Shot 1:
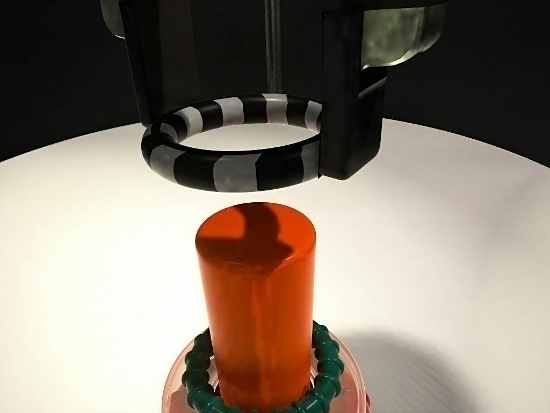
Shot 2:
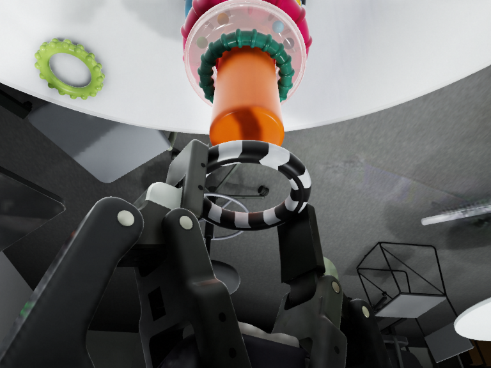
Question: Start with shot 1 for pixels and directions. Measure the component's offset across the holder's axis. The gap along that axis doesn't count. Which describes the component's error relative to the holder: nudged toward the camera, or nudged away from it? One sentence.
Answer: It's nudged toward the camera.
